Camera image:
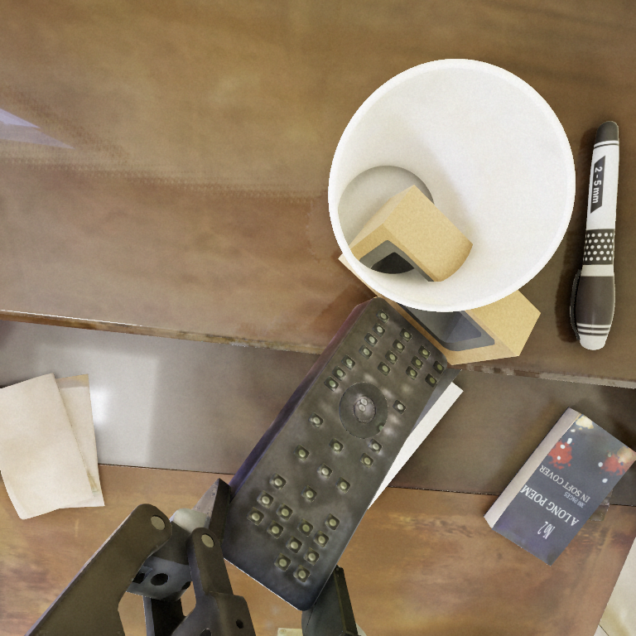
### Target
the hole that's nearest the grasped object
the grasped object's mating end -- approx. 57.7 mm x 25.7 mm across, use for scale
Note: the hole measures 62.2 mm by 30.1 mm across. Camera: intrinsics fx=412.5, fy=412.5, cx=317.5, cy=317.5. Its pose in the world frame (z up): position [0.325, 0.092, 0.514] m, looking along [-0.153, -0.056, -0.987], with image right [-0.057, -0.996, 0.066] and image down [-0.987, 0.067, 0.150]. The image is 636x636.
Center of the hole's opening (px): (422, 301)
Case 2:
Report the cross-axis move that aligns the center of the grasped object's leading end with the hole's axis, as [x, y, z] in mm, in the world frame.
[13.9, -1.4, 21.2]
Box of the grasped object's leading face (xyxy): [359, 294, 449, 361]
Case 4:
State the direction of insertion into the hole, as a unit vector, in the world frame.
[0.62, -0.64, -0.45]
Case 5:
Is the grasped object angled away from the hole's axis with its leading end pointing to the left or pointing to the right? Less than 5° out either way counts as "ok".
ok
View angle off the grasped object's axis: 63°
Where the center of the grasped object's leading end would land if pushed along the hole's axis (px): (409, 321)
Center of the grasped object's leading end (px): (403, 330)
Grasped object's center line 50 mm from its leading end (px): (357, 402)
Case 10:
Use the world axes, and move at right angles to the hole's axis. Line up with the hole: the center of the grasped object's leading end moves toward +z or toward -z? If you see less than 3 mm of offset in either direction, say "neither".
+z
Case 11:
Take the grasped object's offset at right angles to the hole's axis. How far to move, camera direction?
25.3 mm toward the camera.
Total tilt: 1°
